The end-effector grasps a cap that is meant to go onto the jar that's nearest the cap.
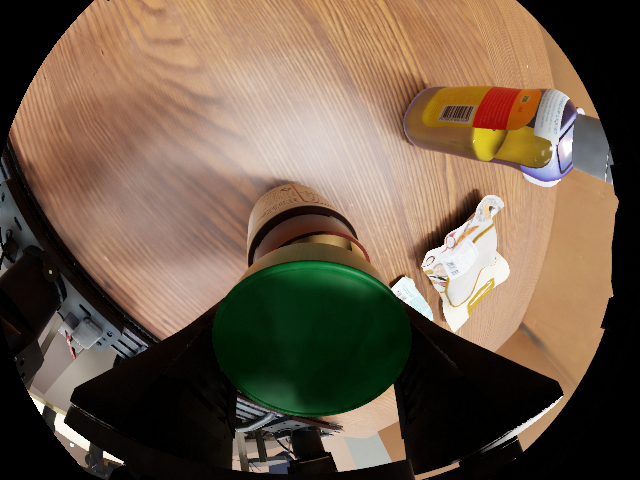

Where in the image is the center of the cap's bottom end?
x=312, y=323

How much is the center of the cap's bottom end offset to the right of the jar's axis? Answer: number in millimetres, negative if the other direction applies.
-8

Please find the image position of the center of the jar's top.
x=316, y=286

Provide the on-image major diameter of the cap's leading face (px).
161 px

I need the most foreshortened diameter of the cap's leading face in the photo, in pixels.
138 px

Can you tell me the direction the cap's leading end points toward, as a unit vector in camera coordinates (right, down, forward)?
[-0.02, -0.18, 0.98]

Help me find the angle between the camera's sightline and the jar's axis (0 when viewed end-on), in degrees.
41°

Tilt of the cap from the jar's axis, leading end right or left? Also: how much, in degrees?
Right, 9°

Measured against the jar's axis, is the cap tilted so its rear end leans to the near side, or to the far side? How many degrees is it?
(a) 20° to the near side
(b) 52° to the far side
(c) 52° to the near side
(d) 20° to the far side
a

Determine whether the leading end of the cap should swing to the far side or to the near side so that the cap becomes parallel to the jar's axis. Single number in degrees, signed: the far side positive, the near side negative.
-20

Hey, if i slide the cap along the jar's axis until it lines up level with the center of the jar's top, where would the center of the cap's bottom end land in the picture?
x=300, y=289

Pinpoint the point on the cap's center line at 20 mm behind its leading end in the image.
x=311, y=354
